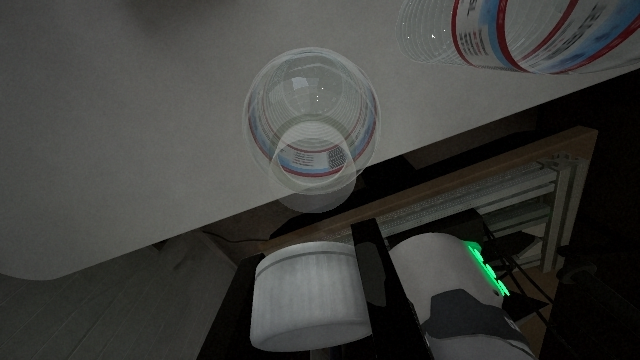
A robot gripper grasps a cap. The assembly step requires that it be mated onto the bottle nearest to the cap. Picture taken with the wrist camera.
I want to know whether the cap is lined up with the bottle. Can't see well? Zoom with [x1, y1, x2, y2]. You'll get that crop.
[160, 0, 520, 360]
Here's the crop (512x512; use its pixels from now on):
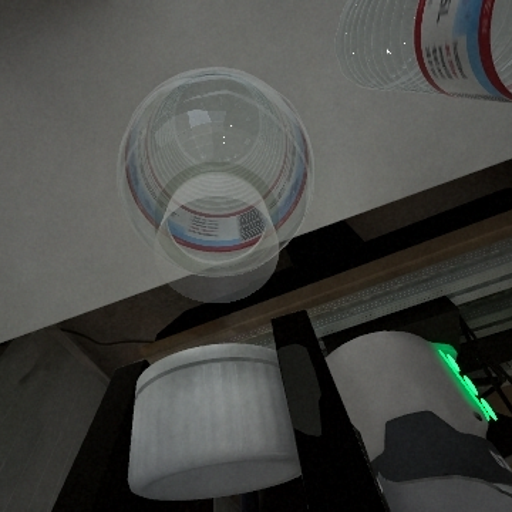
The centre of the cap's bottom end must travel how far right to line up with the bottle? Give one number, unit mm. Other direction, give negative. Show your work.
Leading end at (217, 384), bottle at (217, 226)
Gap along the axis ≈ 29.3 mm
Pushed straight on, it lands at (216, 286)
Its miss has a component of 0.9 px left
Scale that way ≈ 3.97 px/mm
Offset = 0.9 / 3.97 = 0.2 mm
=> 0.2
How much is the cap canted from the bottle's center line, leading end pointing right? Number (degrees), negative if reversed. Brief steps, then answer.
Leading end at (217, 384)
10 mm back along its center line: (223, 448)
If it were straight, that would be at (217, 443)
The difference has a component of 5.7 px right
At about 6.44 px/mm, that's 5.7 / 6.44 = 0.9 mm
Its tail end leans asin(0.9 / 10) = 5° that way, so its leading end points left
=> -5
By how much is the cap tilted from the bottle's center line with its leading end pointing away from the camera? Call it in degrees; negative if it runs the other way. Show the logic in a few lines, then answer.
If it were straight, the cap would be seen about 55° from end-on
It's seen about 67° from end-on
Its tail end leans 67 - 55 = 12° farther from the camera, so its leading end points closer to the camera
=> -12
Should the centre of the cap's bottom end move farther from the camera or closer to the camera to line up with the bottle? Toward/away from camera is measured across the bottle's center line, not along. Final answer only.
Closer
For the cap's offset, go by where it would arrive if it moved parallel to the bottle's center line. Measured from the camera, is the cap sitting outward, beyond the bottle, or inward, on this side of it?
Outward
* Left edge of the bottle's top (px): (153, 226)
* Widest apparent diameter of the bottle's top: 127 px
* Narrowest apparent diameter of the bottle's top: 115 px
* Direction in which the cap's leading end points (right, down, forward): [-0.12, -0.68, 0.73]
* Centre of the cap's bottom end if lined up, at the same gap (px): (217, 311)
